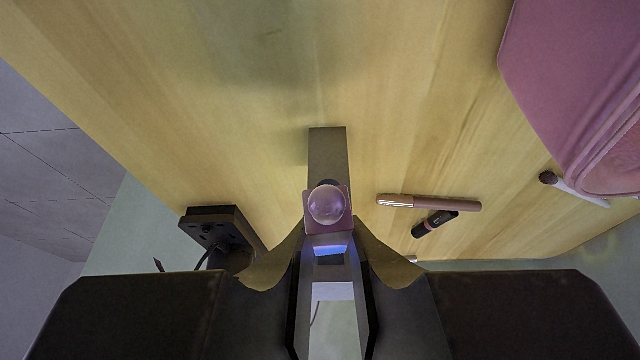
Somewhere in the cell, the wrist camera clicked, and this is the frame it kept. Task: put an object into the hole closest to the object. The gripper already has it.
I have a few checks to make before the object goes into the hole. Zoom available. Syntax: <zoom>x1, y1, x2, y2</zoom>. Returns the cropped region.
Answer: <zoom>250, 160, 400, 310</zoom>
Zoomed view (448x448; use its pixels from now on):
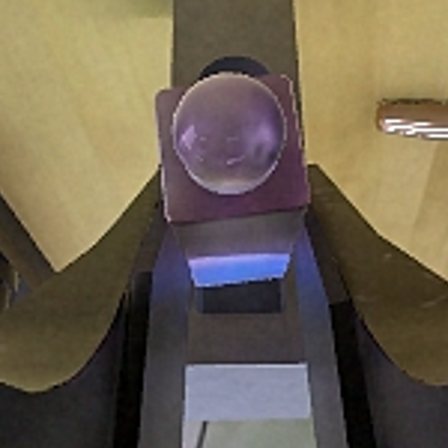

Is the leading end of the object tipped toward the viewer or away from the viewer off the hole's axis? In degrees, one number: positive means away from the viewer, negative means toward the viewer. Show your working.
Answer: Leading end at (234, 236)
50 mm back along its center line: (231, 178)
If it were straight, that would be at (227, 115)
The difference has a component of 60.3 px toward the viewer
At about 5.78 px/mm, that's 60.3 / 5.78 = 10.4 mm
Its rear end leans asin(10.4 / 50) = 12° that way, so its leading end points away from the viewer
=> +12

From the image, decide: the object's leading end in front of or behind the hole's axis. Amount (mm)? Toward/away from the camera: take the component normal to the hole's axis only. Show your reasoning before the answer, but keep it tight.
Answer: Leading end at (234, 236), hole at (239, 268)
Gap along the axis ≈ 12.3 mm
Pushed straight in, it lands at (236, 257)
Its miss has a component of 11.3 px away from the viewer
Scale that way ≈ 4.46 px/mm
Offset = 11.3 / 4.46 = 2.5 mm
=> Behind, 2.5 mm

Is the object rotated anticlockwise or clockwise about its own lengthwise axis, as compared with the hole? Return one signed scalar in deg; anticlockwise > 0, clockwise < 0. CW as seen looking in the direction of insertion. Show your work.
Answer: Across its leading end, its midline runs from (190, 242) to (279, 230)
Matched to the hole, that would run from (189, 237) to (279, 235)
So it's rolled about 6° anticlockwise
=> +6

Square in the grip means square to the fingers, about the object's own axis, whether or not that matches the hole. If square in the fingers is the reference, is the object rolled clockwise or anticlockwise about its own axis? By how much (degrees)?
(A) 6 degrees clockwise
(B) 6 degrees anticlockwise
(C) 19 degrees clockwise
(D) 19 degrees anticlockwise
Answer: B
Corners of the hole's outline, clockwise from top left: (194, 227), (282, 225), (287, 312), (194, 314)
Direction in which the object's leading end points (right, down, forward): [0.04, 0.36, 0.93]
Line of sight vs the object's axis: 10 degrees
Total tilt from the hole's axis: 12 degrees
